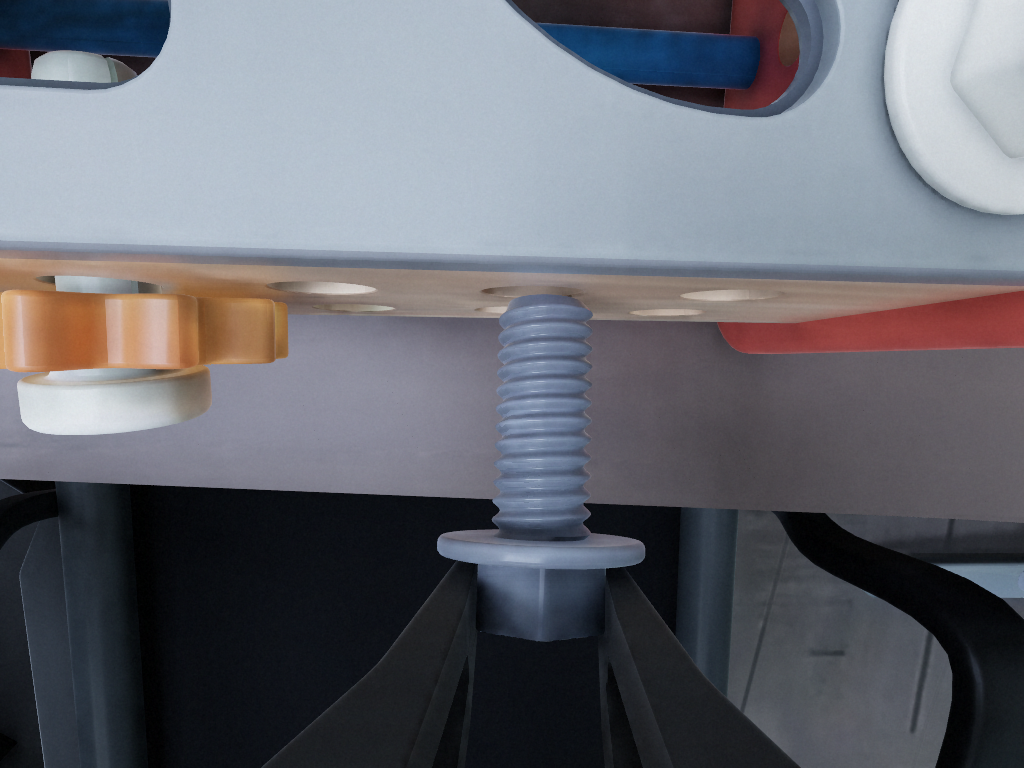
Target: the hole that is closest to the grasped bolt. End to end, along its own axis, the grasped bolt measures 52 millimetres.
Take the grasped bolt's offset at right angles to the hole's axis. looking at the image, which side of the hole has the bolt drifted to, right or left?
right
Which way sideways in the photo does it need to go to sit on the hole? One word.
left
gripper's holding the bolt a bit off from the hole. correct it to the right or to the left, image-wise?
to the left
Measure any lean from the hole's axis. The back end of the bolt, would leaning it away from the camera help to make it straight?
Yes
